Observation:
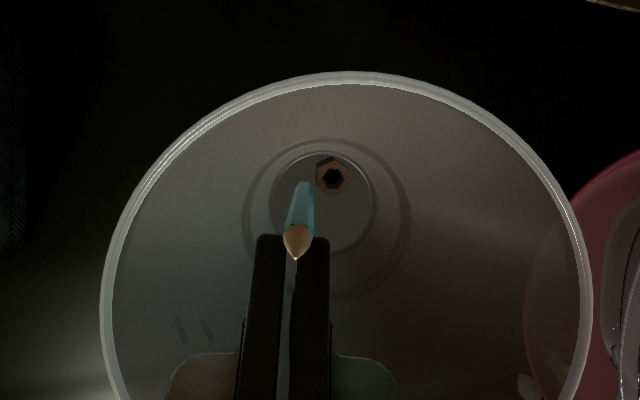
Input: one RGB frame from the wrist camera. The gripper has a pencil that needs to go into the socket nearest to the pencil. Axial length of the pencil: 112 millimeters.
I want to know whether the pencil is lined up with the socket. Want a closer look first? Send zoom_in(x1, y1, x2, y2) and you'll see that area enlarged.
zoom_in(230, 110, 370, 250)
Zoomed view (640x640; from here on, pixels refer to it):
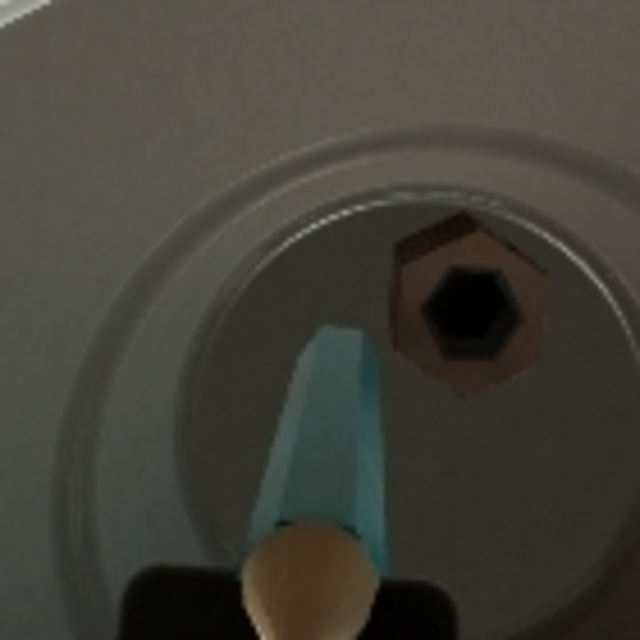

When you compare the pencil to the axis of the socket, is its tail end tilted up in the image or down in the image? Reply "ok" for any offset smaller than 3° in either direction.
ok

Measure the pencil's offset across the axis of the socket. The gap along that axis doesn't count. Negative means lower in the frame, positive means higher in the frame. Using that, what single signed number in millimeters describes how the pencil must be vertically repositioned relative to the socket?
+1.2 mm

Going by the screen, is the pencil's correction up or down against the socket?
The correction is up on the screen.

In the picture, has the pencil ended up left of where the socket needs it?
Yes
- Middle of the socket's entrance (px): (472, 314)
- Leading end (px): (338, 362)
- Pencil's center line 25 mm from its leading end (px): (336, 407)
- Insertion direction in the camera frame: [-0.03, -0.14, 0.99]
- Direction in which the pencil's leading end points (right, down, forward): [-0.03, -0.16, 0.99]
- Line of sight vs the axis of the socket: 6°

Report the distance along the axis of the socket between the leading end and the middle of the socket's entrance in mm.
Can't tell exactly from nearly end-on: roughly 15 to 39 mm. A side view would help.
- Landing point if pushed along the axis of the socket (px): (339, 326)
